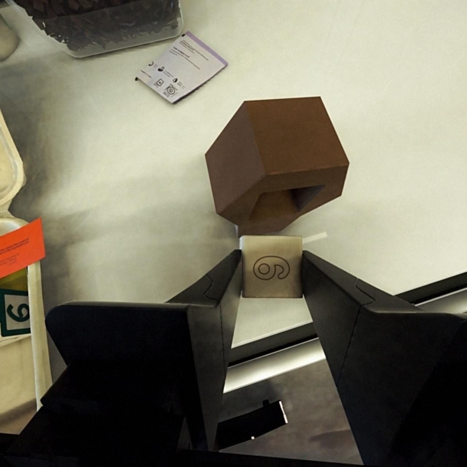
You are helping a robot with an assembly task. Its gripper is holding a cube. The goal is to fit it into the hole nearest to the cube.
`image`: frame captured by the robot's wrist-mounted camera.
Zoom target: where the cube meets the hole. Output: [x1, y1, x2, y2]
[170, 140, 340, 310]
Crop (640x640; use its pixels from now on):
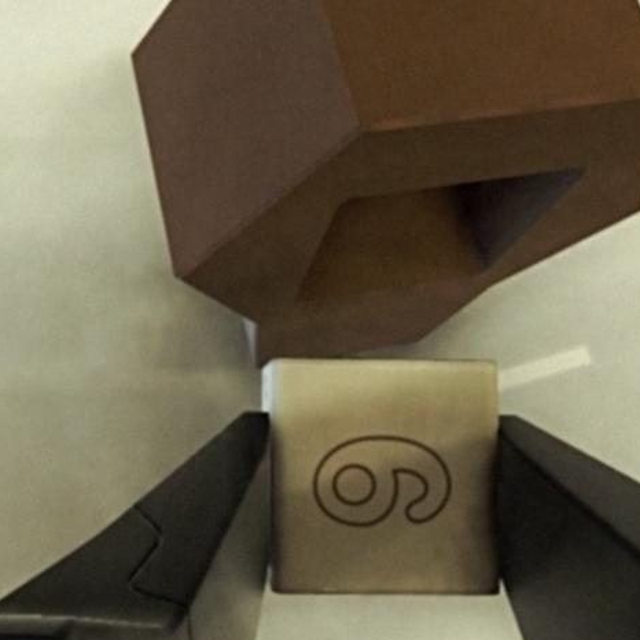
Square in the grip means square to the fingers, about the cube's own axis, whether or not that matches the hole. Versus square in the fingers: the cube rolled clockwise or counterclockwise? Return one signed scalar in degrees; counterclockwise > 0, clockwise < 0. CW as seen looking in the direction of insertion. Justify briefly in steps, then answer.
Across its leading end, its midline runs from (266, 363) to (465, 366)
Square in the fingers, that would run from (266, 364) to (467, 365)
So it's rolled about 5° clockwise
Final answer: -5
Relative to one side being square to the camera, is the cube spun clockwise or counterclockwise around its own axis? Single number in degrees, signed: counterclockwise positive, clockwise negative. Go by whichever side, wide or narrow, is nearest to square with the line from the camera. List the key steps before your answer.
Across its leading end, its midline runs from (266, 363) to (465, 366)
Square to the camera, that would run from (267, 364) to (469, 365)
So it's rolled about 10° clockwise
Final answer: -10
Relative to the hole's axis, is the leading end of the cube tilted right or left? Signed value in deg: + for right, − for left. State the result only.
+15
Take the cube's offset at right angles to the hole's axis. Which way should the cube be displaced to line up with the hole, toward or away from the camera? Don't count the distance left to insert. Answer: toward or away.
toward
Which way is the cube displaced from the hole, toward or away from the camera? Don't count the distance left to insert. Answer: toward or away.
away
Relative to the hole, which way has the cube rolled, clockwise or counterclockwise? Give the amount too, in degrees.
6° counterclockwise
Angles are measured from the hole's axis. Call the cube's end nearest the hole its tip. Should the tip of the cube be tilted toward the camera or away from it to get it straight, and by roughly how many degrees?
Away from the camera, 9°
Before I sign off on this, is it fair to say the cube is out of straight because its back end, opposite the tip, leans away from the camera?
Yes
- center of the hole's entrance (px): (424, 243)
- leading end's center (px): (366, 364)
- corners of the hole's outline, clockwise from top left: (340, 199), (593, 164), (483, 273), (291, 304)
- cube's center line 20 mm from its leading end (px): (366, 499)
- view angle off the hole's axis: 69°
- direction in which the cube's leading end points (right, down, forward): [0.01, -1.00, 0.07]
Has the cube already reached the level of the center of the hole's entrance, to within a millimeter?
no
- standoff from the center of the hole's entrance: 12.3 mm
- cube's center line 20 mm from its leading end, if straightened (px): (401, 497)
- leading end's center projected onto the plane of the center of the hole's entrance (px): (346, 289)
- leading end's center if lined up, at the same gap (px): (449, 325)
